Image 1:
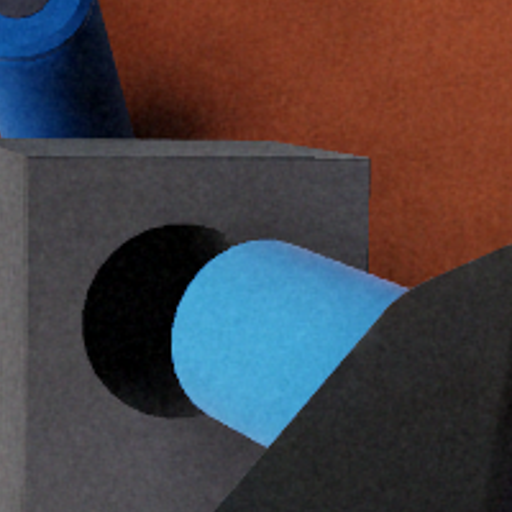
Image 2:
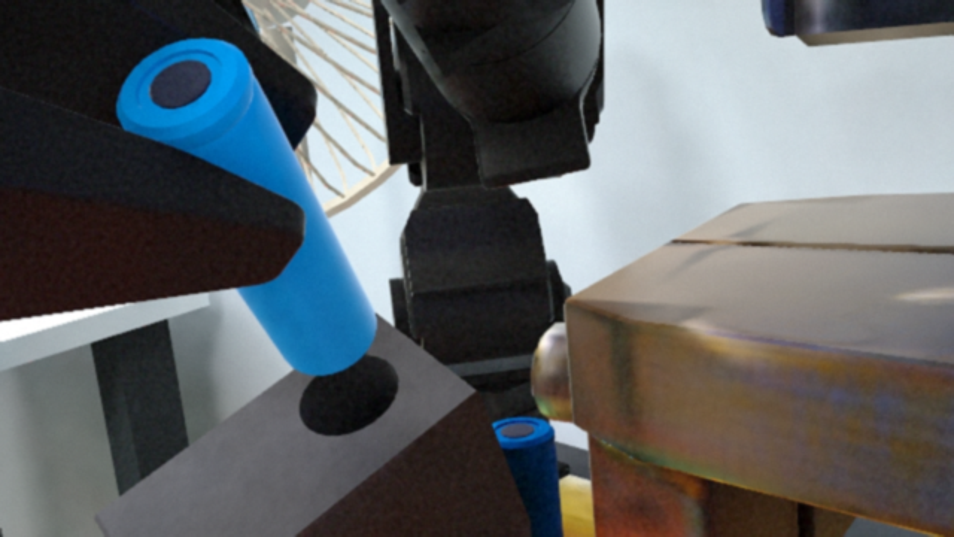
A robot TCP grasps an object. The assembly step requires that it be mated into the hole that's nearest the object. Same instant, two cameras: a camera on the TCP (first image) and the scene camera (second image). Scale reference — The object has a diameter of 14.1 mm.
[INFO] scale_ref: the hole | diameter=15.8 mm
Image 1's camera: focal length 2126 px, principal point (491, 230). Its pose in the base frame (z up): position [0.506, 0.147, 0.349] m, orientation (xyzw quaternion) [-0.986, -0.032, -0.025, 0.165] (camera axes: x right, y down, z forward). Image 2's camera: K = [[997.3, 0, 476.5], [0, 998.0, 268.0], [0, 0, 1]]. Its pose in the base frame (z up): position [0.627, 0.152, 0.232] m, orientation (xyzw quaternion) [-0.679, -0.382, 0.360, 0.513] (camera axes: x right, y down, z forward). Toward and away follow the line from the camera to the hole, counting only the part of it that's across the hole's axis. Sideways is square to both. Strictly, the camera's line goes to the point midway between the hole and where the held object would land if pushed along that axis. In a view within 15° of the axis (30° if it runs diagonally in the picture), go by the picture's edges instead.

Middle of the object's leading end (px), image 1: (252, 330)
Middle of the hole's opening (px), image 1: (180, 321)
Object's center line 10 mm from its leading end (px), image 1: (318, 360)
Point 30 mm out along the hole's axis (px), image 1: (278, 376)
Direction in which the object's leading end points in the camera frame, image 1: [-0.56, -0.18, 0.81]
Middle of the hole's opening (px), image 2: (348, 394)
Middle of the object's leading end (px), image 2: (329, 334)
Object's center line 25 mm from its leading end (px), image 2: (266, 228)
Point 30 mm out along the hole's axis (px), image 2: (271, 245)
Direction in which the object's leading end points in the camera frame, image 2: [0.19, 0.56, 0.81]
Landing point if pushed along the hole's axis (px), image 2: (362, 397)
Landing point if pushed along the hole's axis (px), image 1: (209, 308)
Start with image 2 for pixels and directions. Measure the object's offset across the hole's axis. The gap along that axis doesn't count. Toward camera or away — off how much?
2.0 mm toward the camera.
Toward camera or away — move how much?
2.0 mm away from the camera.
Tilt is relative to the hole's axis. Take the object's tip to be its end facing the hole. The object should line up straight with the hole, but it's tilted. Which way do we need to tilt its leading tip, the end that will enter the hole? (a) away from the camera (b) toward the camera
b
